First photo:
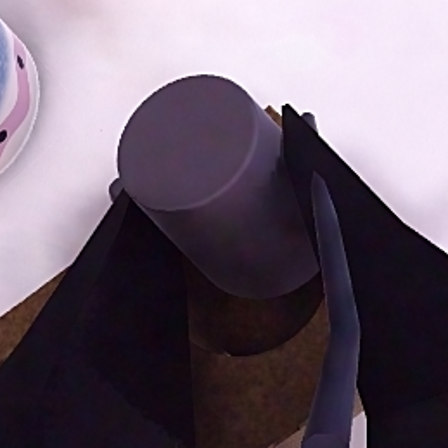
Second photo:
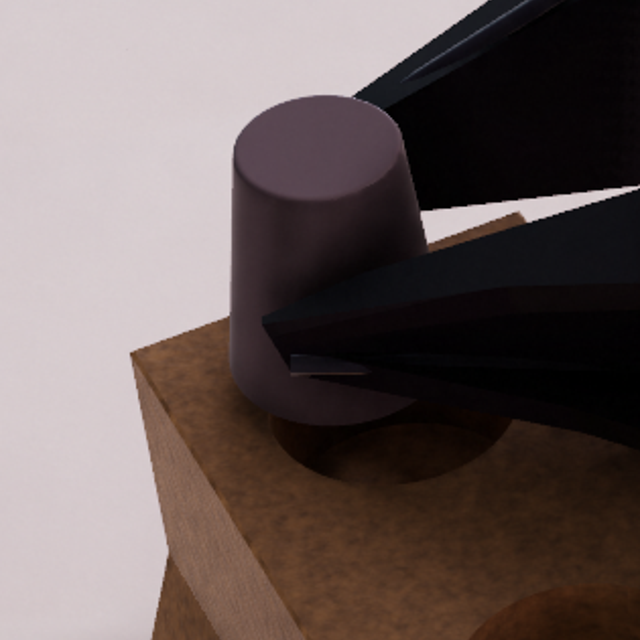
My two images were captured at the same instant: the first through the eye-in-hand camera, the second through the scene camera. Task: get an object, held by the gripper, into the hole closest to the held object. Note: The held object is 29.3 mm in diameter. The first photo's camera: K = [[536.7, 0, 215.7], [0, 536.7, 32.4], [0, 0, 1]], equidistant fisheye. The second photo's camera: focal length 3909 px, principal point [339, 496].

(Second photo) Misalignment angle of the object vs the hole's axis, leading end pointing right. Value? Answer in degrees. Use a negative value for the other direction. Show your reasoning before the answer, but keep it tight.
Leading end at [339, 349]
30 mm back along its center line: [320, 174]
If it were straight, that would be at [314, 174]
The difference has a component of 6.1 px right
At about 7.9 px/mm, that's 6.1 / 7.9 = 0.8 mm
Its tail end leans asin(0.8 / 30) = 2° that way, so its leading end points left
=> -2

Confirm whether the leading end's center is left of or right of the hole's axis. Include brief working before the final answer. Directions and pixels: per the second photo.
Leading end at [339, 349], hole at [393, 397]
Gap along the axis ≈ 3.1 mm
Pushed straight in, it lands at [342, 367]
Its miss has a component of 46.5 px left
Scale that way ≈ 7.59 px/mm
Offset = 46.5 / 7.59 = 6.1 mm
=> Left

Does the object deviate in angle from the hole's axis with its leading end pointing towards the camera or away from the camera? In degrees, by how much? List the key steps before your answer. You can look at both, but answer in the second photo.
If it were straight, the object would be seen about 49° from end-on
It's seen about 48° from end-on
Its tail end leans 49 - 48 = 1° towards the camera, so its leading end points away from the camera
=> 1° away

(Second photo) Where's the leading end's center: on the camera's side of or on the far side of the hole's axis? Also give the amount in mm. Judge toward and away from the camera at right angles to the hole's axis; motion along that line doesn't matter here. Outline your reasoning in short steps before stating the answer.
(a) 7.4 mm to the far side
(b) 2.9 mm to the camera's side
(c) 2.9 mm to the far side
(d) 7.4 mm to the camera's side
The second photo: leading end at [339, 349], hole at [393, 397]
The first photo: leading end at [263, 223], hole at [242, 271]
Let g be the gap along the axis, d the offset away from the second photo's camera, and s the offset to the right in the second photo
s ≈ -6.1 mm
In the second photo it looks 7.2 mm out along the axis: 0.74 g + 0.67 d + 0.01 s = 7.2
In the first photo it looks 2.7 mm out along the axis: 0.44 g - 0.46 d - 0.77 s = 2.7
Solving: g = 3.2 mm, d = 7.4 mm
=> a
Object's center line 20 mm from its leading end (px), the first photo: [223, 181]
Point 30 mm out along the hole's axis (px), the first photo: [170, 212]
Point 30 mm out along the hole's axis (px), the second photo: [370, 223]
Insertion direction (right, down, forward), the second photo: [0.11, 0.72, 0.69]
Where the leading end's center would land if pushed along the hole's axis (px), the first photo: [268, 229]

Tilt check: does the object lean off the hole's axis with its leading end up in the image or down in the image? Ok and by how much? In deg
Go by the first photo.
2° up
